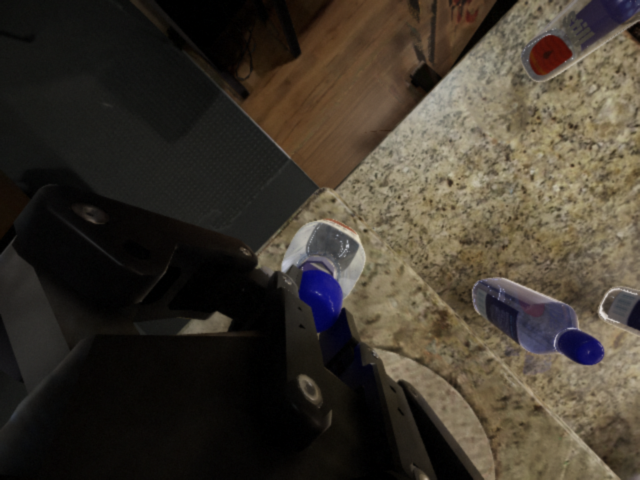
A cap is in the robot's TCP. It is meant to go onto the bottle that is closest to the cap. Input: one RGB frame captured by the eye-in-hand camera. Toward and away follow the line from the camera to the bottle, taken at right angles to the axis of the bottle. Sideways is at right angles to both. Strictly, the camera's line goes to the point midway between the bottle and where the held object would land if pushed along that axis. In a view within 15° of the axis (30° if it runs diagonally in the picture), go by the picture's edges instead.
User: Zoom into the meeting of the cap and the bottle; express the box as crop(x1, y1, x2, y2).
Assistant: crop(280, 240, 380, 340)
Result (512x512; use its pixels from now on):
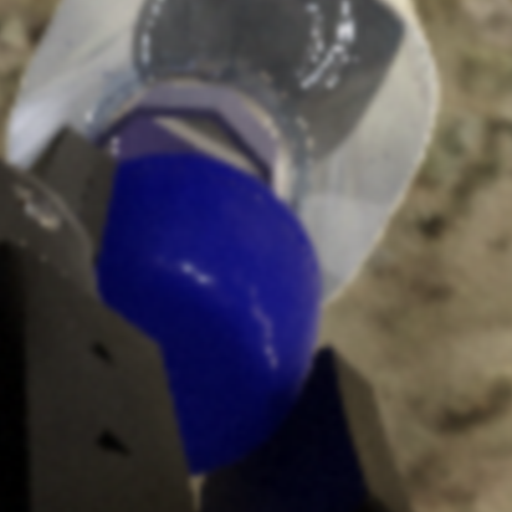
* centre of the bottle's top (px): (172, 204)
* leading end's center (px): (189, 267)
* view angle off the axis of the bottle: 17 degrees
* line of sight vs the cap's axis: 35 degrees
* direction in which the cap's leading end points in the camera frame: [0.21, -0.35, 0.91]
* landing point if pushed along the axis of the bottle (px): (202, 234)
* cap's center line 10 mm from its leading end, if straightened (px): (177, 295)
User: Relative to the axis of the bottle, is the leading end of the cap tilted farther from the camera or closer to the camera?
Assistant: closer
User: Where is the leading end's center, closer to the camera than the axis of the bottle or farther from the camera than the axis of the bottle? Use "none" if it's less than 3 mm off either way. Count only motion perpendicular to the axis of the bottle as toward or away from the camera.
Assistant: none
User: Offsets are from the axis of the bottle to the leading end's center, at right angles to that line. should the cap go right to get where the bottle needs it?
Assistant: no
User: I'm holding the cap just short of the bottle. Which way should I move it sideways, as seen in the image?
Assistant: Left.
